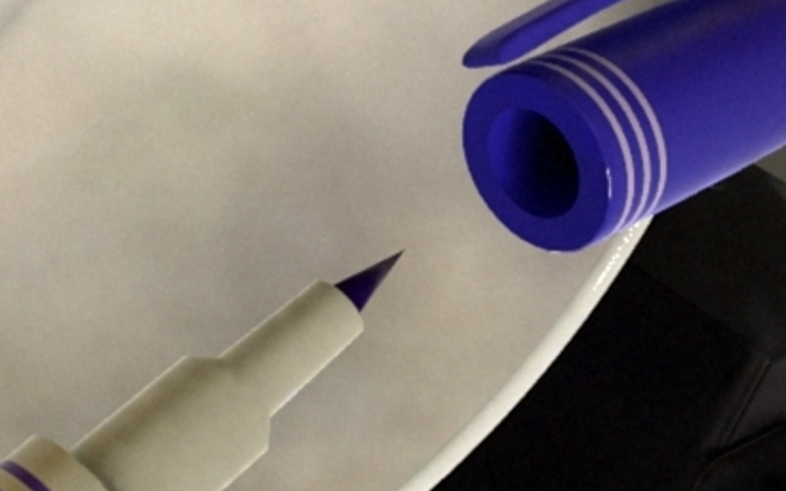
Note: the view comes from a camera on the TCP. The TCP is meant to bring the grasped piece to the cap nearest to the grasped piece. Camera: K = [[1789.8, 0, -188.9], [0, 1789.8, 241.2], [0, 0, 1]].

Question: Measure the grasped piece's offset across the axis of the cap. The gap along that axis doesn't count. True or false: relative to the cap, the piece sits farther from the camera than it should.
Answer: False

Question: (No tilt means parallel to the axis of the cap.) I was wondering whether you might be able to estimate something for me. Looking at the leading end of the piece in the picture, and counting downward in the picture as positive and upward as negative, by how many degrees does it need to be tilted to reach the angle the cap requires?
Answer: +14.2°

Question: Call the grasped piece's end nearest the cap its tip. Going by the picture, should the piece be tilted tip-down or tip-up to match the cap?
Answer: tip-down

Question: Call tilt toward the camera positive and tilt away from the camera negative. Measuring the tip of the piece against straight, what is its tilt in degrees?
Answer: +9.1°
